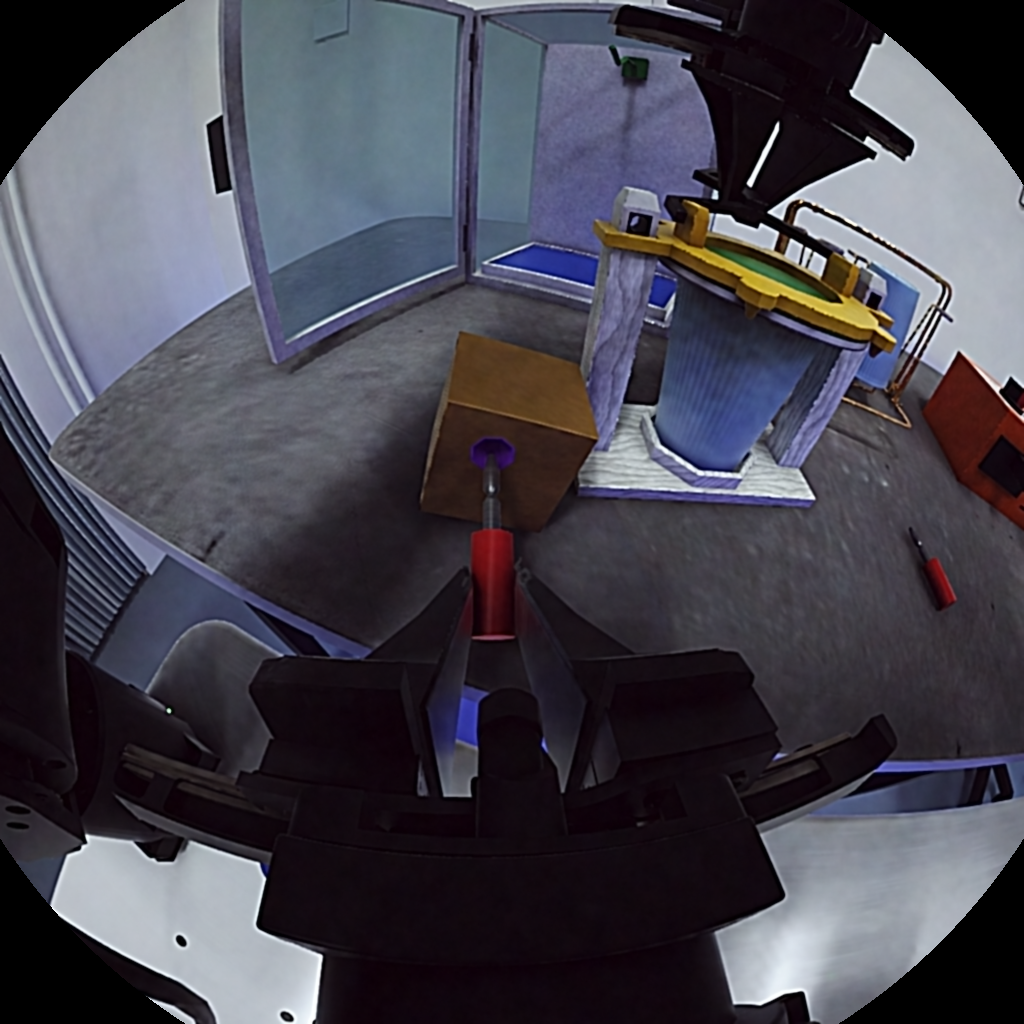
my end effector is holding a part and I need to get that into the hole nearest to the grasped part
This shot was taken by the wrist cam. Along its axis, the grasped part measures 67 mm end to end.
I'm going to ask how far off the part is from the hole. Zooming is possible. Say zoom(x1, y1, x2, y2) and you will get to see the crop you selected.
zoom(370, 340, 620, 590)
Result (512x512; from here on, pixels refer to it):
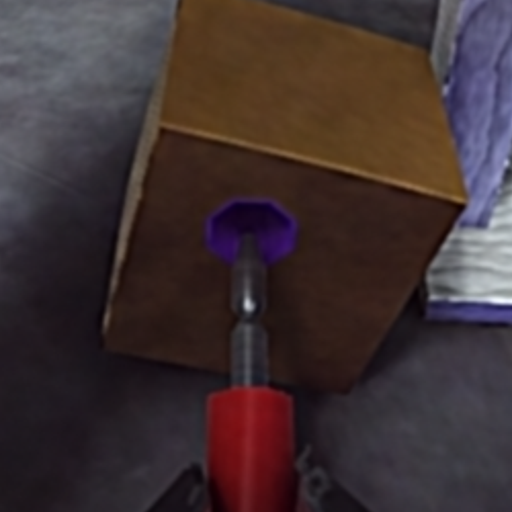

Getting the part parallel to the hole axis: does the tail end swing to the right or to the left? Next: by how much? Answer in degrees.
left, 1°

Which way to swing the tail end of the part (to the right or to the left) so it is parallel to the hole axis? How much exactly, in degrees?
left, 1°

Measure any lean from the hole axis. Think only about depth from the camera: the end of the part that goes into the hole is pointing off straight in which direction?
Toward the camera

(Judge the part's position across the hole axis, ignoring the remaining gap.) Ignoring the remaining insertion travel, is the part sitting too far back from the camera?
No.

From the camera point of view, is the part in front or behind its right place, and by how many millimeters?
In front, 2 mm
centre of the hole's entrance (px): [250, 234]
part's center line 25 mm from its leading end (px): [249, 361]
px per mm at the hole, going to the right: 5.4
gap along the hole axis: 2 mm
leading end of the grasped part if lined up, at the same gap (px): [250, 242]
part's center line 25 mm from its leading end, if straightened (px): [246, 339]
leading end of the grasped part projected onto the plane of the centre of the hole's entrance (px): [248, 226]
